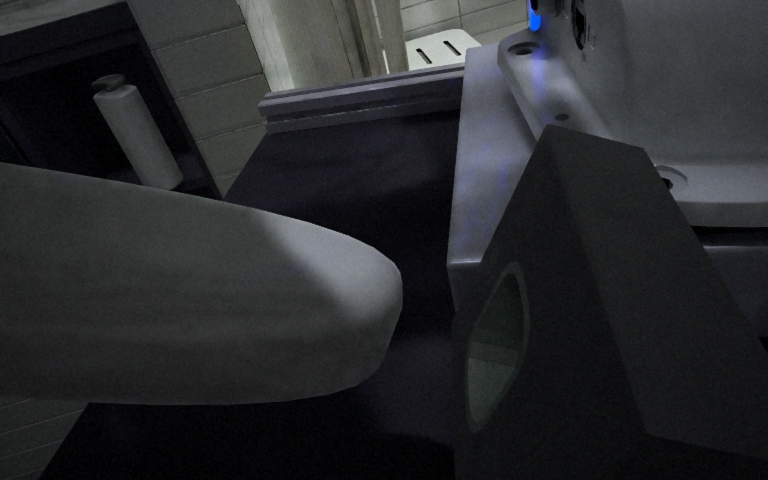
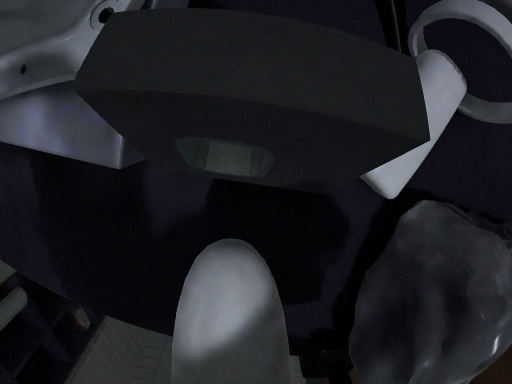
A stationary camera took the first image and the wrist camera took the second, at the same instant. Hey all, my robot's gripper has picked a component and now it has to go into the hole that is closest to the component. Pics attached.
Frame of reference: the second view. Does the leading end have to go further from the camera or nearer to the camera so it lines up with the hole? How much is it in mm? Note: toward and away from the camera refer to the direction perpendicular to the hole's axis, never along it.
9 mm further
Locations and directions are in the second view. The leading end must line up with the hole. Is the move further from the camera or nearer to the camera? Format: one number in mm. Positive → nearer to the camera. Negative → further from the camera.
-9
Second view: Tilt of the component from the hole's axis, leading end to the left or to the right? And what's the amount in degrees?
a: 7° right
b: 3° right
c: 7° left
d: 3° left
c
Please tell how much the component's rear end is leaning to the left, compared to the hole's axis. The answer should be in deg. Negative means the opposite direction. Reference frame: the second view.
-7
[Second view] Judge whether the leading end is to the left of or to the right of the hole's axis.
Right
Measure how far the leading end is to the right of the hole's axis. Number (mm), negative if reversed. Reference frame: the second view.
+6
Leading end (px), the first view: (393, 322)
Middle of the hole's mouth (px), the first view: (492, 347)
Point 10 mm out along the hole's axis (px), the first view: (455, 339)
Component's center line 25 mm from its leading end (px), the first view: (286, 309)
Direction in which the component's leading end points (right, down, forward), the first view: [0.98, 0.14, 0.17]
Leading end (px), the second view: (230, 239)
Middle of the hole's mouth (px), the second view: (224, 161)
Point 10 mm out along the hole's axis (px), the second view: (220, 186)
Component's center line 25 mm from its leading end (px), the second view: (230, 312)
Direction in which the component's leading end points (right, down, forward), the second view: [0.01, -0.99, 0.16]
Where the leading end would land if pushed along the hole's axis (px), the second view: (243, 156)
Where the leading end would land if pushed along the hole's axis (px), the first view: (507, 347)
